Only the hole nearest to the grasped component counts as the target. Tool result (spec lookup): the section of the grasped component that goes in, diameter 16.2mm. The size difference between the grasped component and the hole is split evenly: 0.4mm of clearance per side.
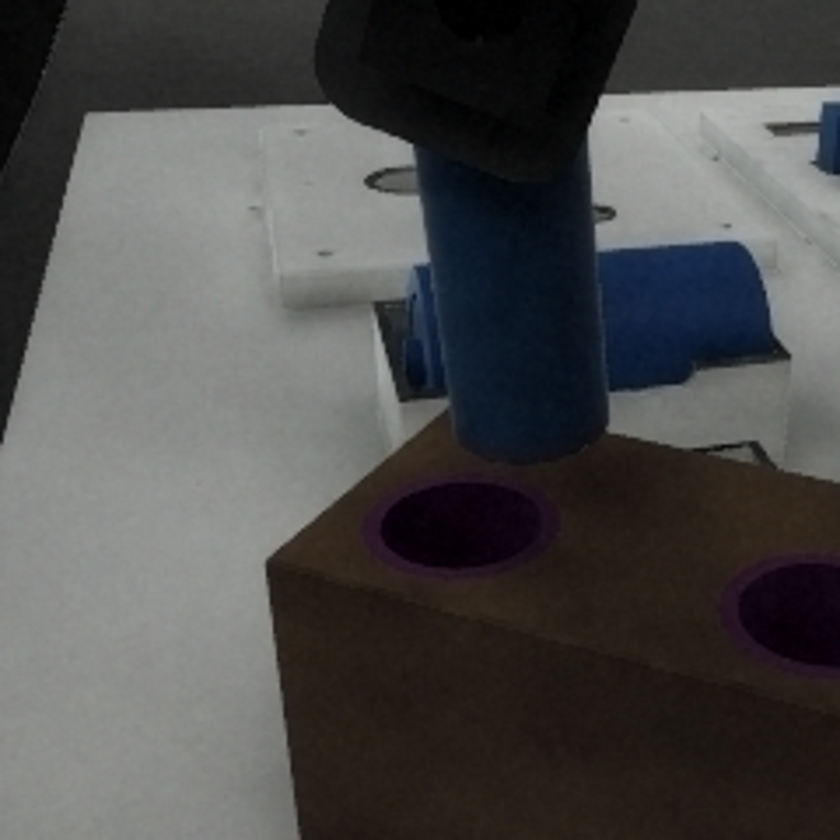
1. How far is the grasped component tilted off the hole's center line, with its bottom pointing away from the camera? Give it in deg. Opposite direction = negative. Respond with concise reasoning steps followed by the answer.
Bottom at [532, 426]
20 mm back along its center line: [514, 245]
If it were straight, that would be at [529, 244]
The difference has a component of 0.1 px toward the camera
At about 3.8 px/mm, that's 0.1 / 3.8 = 0.0 mm
Its back end leans asin(0.0 / 20) = 0° that way
Final answer: 0
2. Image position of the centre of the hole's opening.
[462, 523]
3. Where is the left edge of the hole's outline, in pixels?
[379, 527]
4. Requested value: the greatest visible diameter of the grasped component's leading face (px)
157 px
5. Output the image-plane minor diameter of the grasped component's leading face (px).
75 px
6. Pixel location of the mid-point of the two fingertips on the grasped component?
[484, 24]
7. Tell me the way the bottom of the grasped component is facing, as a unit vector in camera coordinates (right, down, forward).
[0.01, 0.88, 0.47]
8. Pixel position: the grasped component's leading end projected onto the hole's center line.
[458, 426]
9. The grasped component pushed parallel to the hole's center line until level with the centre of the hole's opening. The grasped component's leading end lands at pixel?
[534, 522]
